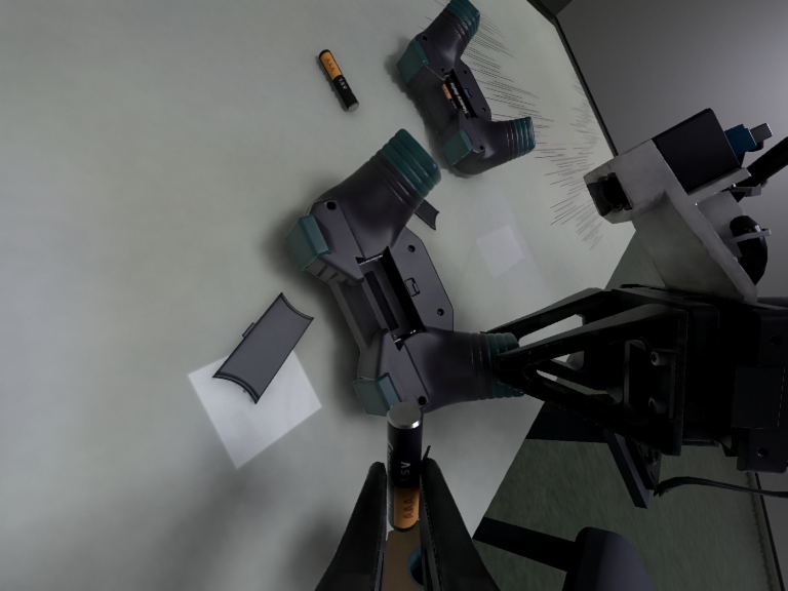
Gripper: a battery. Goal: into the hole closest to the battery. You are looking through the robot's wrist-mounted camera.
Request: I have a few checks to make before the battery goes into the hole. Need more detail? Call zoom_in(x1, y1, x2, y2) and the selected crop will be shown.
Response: zoom_in(340, 401, 530, 591)
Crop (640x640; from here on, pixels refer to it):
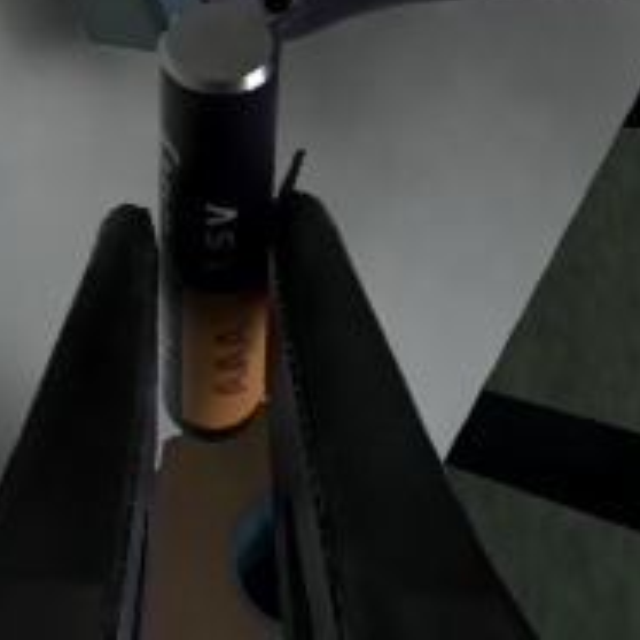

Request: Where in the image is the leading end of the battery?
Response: (211, 396)

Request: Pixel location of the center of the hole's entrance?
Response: (287, 557)

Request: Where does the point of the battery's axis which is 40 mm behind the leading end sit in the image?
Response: (218, 80)

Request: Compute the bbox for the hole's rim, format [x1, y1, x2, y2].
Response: [235, 496, 341, 623]

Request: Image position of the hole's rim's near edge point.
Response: (287, 623)

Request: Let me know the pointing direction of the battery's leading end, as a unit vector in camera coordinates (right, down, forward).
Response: [0.00, 0.93, 0.38]

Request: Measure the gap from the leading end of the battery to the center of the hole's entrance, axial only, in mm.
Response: 19.5 mm

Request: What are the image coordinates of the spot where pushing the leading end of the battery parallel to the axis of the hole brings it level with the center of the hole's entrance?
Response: (210, 512)

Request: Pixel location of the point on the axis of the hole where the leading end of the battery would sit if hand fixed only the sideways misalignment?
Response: (295, 440)

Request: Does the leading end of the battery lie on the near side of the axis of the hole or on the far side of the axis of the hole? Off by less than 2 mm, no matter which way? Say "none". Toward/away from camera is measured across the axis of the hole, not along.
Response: Far side

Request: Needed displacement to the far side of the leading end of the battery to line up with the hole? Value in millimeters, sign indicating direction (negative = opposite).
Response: -3.1

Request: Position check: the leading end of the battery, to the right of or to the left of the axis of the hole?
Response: Left

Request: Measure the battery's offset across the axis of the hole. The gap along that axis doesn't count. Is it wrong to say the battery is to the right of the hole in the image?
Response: Yes

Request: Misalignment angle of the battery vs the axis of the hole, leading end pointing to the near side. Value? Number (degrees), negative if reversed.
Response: 1.8

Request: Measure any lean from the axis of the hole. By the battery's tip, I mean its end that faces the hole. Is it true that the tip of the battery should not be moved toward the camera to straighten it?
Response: Yes
